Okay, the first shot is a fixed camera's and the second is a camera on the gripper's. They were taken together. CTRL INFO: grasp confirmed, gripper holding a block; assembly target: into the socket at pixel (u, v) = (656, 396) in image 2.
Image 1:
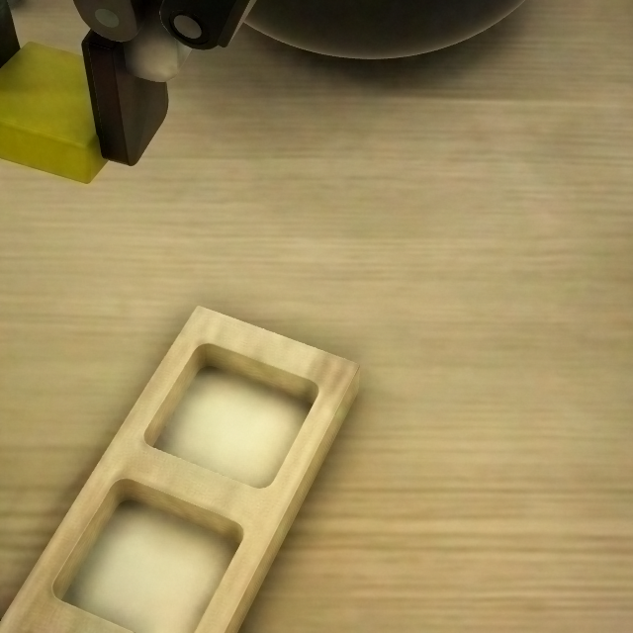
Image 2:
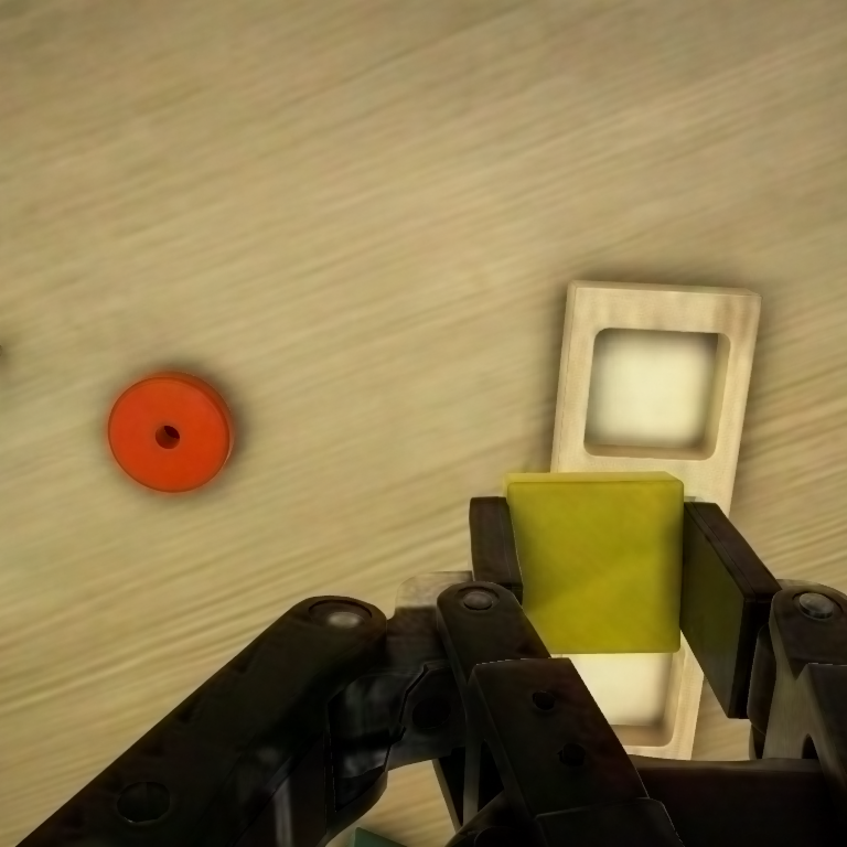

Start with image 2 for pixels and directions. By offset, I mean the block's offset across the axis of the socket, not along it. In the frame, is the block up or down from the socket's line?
It's down from the line in the frame.
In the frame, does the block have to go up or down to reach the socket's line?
It has to go up in the frame.
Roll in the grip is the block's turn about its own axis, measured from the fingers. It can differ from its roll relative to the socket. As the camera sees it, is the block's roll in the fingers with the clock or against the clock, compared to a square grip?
against the clock
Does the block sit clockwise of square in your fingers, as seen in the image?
No
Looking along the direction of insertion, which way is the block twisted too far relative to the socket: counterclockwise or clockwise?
counterclockwise
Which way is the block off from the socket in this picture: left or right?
left
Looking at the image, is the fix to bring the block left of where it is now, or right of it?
The fix is to bring it right.
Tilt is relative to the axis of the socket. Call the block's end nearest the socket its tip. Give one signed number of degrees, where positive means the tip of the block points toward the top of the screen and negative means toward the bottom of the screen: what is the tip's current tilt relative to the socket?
-10
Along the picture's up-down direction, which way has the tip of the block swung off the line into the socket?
Downward
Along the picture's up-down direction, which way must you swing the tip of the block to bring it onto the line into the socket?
Upward
